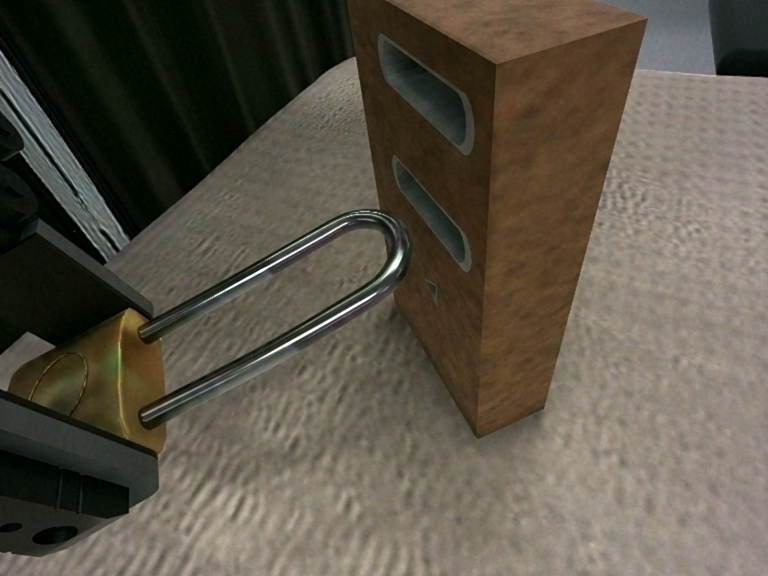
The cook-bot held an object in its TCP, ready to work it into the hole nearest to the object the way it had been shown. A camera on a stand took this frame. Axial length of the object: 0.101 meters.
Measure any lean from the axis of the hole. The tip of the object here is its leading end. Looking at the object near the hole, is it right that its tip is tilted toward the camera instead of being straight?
Yes

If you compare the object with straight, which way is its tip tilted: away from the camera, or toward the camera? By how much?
Toward the camera, 10 degrees

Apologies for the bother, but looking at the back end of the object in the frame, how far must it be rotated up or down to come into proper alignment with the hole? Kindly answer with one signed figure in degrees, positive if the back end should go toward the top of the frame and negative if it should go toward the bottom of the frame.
+9°

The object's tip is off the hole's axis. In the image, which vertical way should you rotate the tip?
Down

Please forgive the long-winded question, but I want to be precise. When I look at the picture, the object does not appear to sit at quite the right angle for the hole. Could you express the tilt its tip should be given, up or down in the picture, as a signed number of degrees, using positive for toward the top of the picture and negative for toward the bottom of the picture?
-9°

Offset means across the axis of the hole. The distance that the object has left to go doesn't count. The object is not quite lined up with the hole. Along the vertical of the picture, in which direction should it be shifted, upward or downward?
Upward

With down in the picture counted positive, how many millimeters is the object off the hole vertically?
2 mm

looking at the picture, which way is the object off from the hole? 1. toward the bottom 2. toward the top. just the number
1
